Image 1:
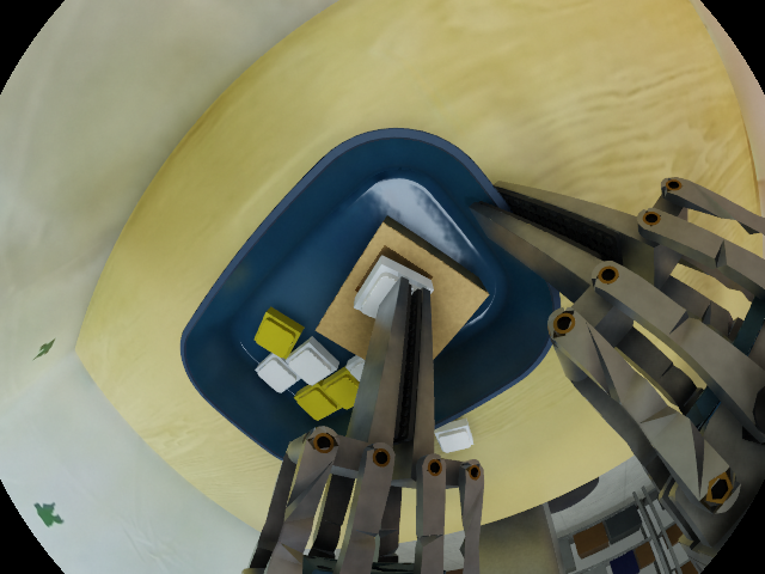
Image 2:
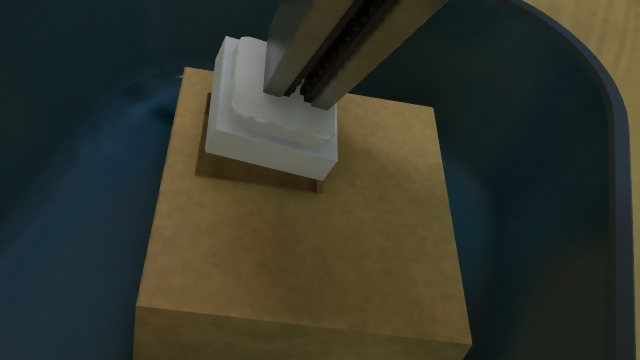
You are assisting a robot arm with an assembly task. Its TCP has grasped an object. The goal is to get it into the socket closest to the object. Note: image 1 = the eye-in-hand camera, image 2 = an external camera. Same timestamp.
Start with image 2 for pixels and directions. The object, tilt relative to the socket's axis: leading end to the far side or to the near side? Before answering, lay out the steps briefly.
Leading end at x=267, y=119
10 mm back along its center line: x=281, y=95
If it were straight, that would be at x=274, y=89
The difference has a component of 3.1 px to the near side
At about 2.5 px/mm, that's 3.1 / 2.5 = 1.2 mm
Its rear end leans asin(1.2 / 10) = 7° that way, so its leading end points to the far side
Answer: Far side

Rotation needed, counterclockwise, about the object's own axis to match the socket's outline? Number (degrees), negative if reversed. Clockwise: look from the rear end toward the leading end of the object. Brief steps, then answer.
Across its leading end, its midline runs from x=209, y=103 to x=322, y=134
Matched to the socket, that would run from x=210, y=101 to x=322, y=136
So it's rolled about 2° counterclockwise
Answer: -2
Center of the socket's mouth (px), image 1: x=393, y=283
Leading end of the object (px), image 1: x=392, y=288
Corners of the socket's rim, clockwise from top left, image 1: x=384, y=244, x=433, y=276, x=401, y=319, x=354, y=290
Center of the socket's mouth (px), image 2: x=262, y=140
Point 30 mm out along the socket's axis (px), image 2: x=281, y=50
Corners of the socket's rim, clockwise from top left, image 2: x=207, y=92, x=322, y=110, x=323, y=194, x=194, y=175
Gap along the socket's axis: 7.8 mm
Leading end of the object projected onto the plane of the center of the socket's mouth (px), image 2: x=263, y=140
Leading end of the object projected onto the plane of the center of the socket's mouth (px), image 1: x=393, y=283
